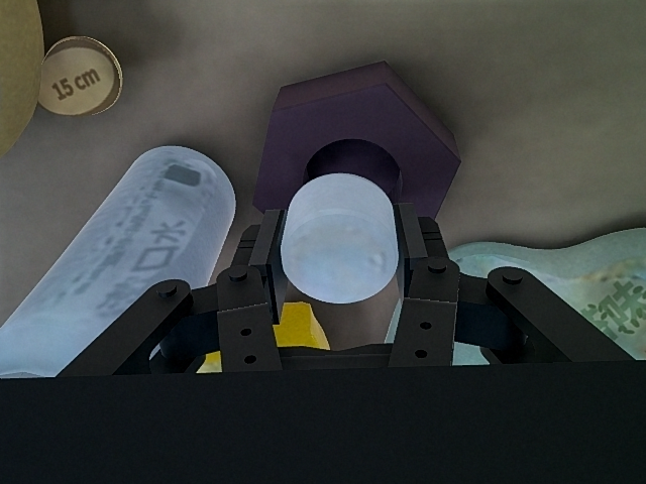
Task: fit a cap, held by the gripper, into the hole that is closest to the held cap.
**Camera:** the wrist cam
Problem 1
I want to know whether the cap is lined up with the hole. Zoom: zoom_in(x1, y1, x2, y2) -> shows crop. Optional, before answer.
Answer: zoom_in(260, 90, 450, 280)
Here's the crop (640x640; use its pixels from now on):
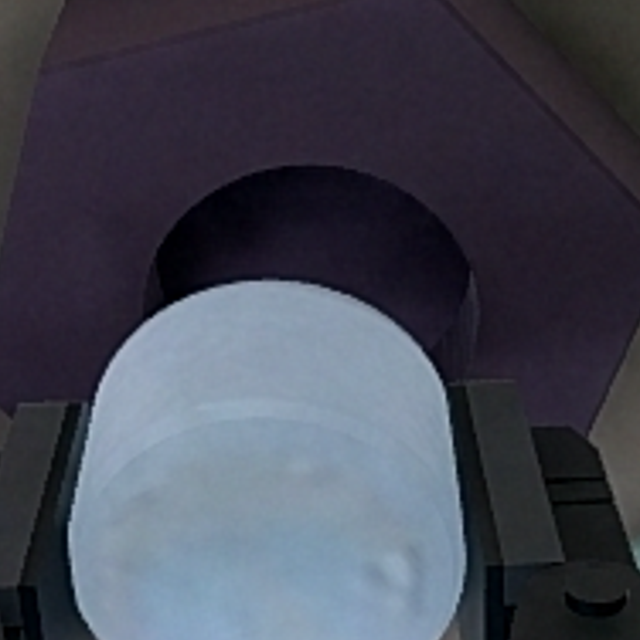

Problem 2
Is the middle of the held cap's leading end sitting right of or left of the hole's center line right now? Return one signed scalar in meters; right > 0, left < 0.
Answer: -0.0032

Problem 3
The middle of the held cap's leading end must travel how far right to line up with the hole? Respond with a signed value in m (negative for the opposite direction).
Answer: 0.0032
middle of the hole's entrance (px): (309,319)
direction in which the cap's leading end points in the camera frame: [0.06, -0.58, 0.81]
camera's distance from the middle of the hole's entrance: 21.2 cm
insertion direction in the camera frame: [0.07, -0.58, 0.81]
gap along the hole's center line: 0.0243 m
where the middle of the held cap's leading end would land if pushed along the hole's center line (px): (281,318)
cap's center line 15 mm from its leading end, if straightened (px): (264,517)
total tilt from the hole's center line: 1°
